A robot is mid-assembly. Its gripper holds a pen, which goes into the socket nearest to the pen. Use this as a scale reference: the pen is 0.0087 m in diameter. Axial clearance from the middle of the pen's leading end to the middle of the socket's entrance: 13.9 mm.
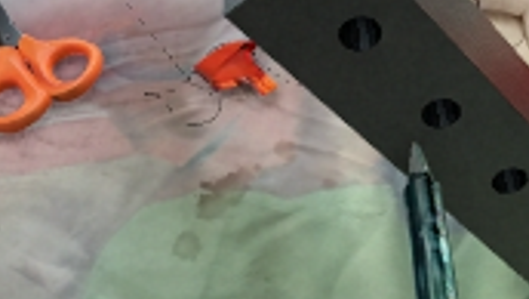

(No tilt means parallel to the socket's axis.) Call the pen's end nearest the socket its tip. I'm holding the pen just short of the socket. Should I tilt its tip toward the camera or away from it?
Away from the camera.
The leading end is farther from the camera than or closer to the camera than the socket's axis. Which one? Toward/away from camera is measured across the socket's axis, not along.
closer
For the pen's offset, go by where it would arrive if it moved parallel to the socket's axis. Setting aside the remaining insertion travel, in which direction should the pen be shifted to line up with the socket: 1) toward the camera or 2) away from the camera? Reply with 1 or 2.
2
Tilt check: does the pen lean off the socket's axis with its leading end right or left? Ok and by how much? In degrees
2 degrees right
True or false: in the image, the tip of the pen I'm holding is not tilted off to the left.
True
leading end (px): (414, 140)
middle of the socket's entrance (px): (441, 113)
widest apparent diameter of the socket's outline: 40 px
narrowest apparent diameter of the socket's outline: 29 px
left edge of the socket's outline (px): (421, 117)
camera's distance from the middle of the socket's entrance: 23.6 cm
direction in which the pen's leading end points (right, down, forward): [-0.07, -0.76, 0.64]
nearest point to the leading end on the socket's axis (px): (449, 151)
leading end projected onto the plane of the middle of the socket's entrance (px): (407, 102)
